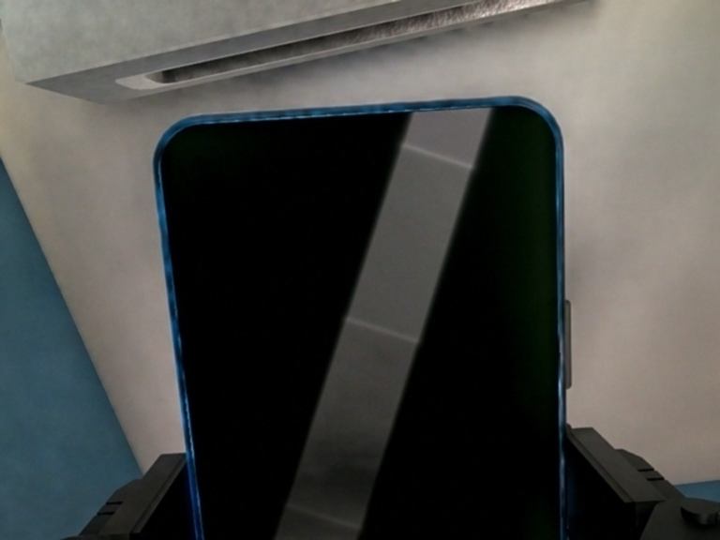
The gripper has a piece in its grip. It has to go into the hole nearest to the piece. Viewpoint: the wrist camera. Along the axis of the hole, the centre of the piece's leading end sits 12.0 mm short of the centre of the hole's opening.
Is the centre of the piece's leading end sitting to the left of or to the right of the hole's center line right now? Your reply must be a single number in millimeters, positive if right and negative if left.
-2.1
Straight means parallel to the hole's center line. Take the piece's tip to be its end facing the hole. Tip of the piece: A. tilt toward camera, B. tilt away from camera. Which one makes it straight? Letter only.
B
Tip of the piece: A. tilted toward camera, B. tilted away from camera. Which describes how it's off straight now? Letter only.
A
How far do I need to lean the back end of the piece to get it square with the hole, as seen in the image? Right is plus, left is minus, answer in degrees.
7°
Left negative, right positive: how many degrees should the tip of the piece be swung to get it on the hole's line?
-7°
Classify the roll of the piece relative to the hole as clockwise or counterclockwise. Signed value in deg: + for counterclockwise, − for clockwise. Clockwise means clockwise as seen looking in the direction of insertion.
-5
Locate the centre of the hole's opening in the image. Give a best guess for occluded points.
[352, 37]
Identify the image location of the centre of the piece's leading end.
[353, 104]
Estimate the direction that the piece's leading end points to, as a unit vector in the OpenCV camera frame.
[-0.06, -0.98, -0.16]
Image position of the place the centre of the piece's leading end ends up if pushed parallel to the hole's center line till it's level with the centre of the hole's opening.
[341, 39]
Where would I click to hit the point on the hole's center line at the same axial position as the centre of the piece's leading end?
[364, 102]
